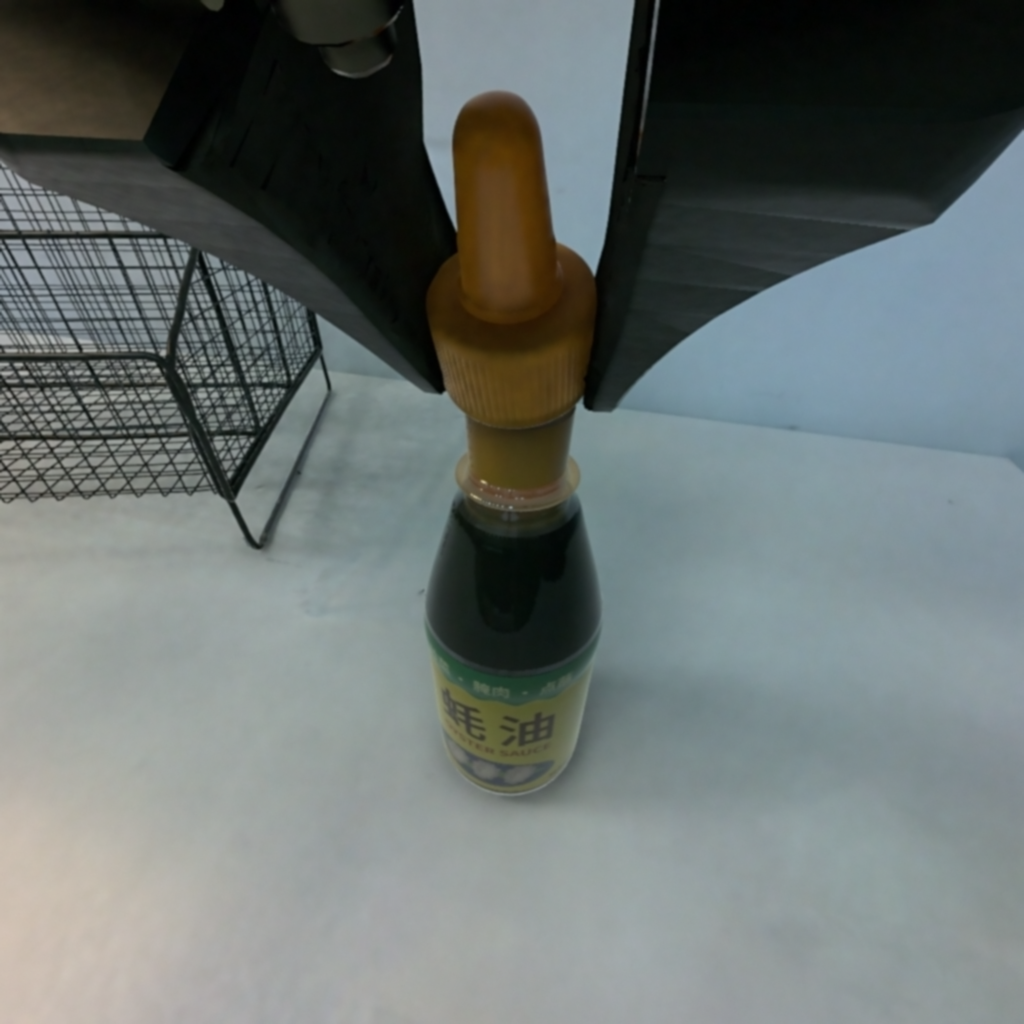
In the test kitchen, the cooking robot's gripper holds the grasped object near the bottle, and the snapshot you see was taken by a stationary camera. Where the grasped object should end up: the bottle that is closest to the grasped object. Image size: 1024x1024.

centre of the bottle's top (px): [519, 402]
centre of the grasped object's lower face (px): [517, 368]
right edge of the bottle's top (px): [576, 404]
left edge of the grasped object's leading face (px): [444, 371]
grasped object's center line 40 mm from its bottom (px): [497, 155]
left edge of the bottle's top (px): [463, 401]
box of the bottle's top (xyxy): [463, 379, 576, 430]
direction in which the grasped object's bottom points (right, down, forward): [0.08, 0.43, 0.90]
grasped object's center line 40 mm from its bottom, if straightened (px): [524, 118]
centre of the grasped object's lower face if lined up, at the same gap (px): [521, 363]
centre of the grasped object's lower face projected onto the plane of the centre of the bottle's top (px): [516, 409]
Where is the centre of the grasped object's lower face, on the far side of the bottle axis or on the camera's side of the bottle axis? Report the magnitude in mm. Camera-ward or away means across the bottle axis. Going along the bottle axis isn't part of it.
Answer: camera's side, 3.2 mm
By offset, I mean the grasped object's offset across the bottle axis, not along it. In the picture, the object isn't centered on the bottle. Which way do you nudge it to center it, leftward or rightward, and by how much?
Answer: Rightward, 0.7 mm
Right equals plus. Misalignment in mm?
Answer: -0.7 mm
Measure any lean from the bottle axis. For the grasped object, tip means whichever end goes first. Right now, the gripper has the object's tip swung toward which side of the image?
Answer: Right
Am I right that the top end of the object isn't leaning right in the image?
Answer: Yes
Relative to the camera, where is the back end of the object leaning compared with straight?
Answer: Toward the camera
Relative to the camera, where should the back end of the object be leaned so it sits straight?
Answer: Away from the camera
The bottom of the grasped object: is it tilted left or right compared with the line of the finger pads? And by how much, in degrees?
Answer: right, 1 deg
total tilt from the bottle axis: 26 deg
